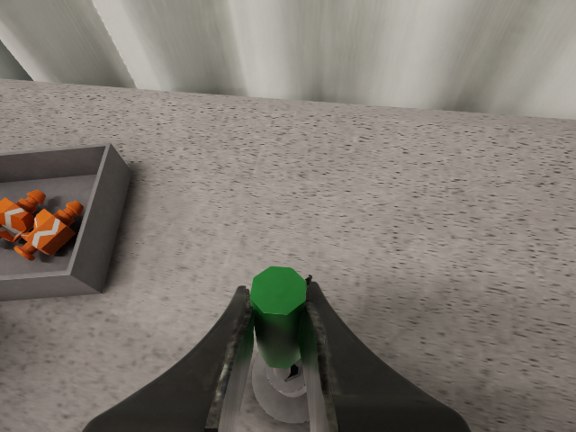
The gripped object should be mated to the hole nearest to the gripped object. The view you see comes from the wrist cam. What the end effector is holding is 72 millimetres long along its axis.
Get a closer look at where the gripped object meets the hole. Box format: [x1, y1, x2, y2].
[250, 330, 350, 430]
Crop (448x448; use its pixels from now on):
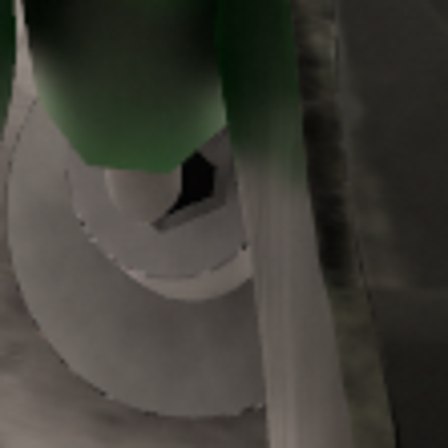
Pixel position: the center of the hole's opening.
(172, 159)
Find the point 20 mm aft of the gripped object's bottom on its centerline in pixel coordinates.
(141, 128)
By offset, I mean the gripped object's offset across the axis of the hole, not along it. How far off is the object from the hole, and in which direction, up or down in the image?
4.9 mm down
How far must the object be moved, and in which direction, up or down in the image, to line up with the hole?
4.9 mm up
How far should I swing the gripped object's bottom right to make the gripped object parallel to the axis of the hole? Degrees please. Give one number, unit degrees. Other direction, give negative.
4
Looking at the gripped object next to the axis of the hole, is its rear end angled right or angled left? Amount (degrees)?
right, 4°
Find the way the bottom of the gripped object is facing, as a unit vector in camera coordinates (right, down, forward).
[0.01, 0.70, 0.72]
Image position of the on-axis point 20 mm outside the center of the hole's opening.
(157, 128)
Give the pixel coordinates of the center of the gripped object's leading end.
(145, 208)
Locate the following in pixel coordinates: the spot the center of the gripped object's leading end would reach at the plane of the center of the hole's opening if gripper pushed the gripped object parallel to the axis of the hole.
(148, 211)
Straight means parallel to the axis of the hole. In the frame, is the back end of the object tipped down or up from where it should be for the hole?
up
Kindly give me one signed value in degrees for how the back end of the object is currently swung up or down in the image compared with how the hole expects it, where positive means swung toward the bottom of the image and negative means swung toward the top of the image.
-13°
